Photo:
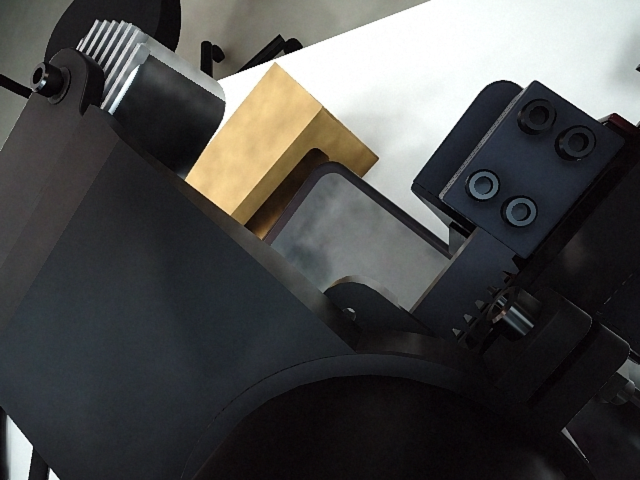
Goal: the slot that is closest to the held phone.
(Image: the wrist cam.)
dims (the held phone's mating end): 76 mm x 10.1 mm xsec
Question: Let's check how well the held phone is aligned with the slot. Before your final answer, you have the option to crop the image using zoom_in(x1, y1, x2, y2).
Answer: zoom_in(120, 90, 380, 350)
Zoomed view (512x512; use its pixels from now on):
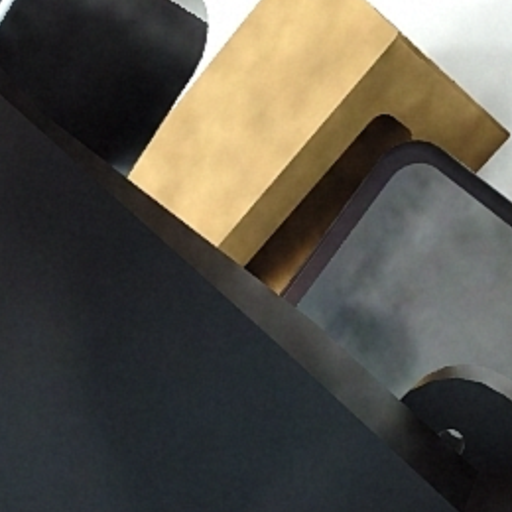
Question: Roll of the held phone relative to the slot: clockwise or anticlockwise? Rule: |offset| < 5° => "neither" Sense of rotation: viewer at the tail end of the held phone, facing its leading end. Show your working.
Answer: Across its leading end, its midline runs from [234, 368] to [397, 146]
Matched to the slot, that would run from [233, 368] to [397, 146]
So it's rolled about 0°
=> neither
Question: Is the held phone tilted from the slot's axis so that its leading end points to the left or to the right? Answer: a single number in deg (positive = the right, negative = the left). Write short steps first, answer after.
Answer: Leading end at [313, 260]
30 mm back along its center line: [398, 340]
If it were straight, that would be at [378, 349]
The difference has a component of 21.1 px to the right
At about 4.7 px/mm, that's 21.1 / 4.7 = 4.5 mm
Its tail end leans asin(4.5 / 30) = 9° that way, so its leading end points to the left
=> -9
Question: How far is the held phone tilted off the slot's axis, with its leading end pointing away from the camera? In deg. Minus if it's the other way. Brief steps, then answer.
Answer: Leading end at [313, 260]
30 mm back along its center line: [398, 340]
If it were straight, that would be at [378, 349]
The difference has a component of 6.7 px further from the camera
At about 2.5 px/mm, that's 6.7 / 2.5 = 2.7 mm
Its tail end leans asin(2.7 / 30) = 5° that way, so its leading end points nearer to the camera
=> -5
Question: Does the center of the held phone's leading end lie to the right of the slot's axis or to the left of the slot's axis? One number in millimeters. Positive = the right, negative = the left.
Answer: 4.2
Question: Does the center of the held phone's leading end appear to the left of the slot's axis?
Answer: no
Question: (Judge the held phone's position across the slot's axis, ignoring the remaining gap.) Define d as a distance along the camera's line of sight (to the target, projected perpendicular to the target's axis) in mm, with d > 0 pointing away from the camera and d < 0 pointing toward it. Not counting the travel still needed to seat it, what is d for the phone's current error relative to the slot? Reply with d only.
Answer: -1.1
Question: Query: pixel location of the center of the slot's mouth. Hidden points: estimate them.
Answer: [286, 253]
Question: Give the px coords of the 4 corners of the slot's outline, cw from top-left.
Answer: [381, 108], [418, 136], [203, 379], [156, 367]
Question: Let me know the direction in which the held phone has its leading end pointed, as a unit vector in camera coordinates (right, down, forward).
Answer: [-0.65, -0.59, 0.47]
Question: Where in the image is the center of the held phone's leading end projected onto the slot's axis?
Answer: [300, 273]
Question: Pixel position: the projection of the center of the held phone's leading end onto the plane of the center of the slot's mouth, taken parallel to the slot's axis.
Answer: [298, 240]
